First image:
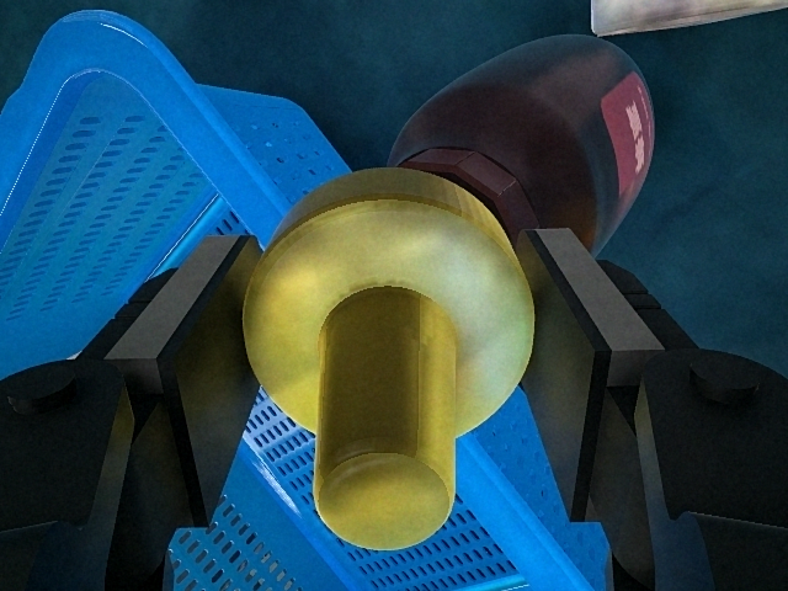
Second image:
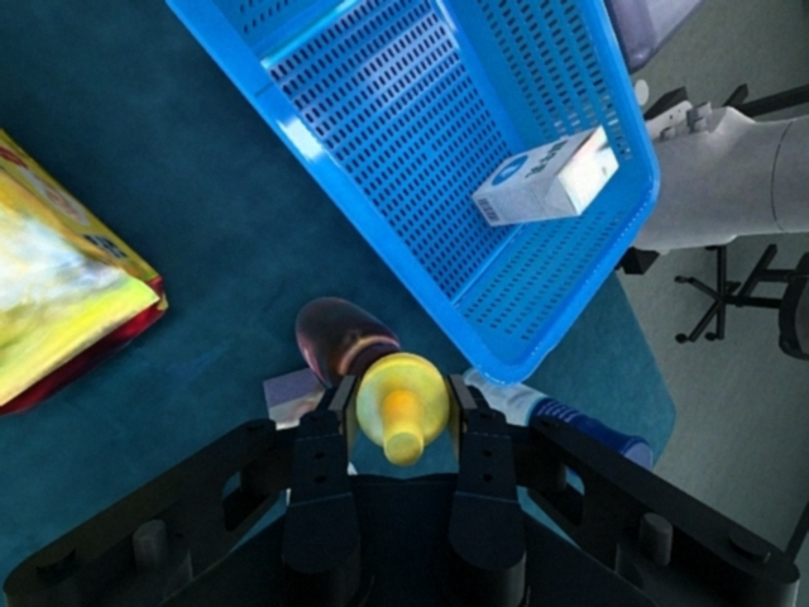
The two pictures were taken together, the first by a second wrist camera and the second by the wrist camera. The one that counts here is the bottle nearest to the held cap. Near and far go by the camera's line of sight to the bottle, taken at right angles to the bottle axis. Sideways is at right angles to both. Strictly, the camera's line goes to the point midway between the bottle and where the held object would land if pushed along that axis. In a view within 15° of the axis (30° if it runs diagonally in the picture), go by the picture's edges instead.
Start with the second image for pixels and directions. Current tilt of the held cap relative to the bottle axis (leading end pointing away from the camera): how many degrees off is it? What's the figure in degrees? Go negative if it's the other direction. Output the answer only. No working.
19
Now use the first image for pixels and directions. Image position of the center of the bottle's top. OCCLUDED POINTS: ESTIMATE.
[431, 254]
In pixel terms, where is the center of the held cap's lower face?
[389, 292]
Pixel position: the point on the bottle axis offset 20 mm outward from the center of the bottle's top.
[381, 299]
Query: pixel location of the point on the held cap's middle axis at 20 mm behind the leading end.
[387, 360]
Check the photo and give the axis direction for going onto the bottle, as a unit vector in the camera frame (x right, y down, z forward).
[0.44, -0.40, 0.80]
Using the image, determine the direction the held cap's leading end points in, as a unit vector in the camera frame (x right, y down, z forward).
[0.01, -0.44, 0.90]
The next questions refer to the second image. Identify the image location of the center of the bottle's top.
[388, 381]
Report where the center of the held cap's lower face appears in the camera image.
[402, 394]
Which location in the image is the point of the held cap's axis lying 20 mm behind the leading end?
[403, 414]
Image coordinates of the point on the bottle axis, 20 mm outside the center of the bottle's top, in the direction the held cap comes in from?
[405, 396]
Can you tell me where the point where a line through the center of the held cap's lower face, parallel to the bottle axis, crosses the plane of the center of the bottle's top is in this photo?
[387, 381]
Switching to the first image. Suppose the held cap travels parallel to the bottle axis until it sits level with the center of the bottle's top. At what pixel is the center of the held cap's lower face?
[432, 254]
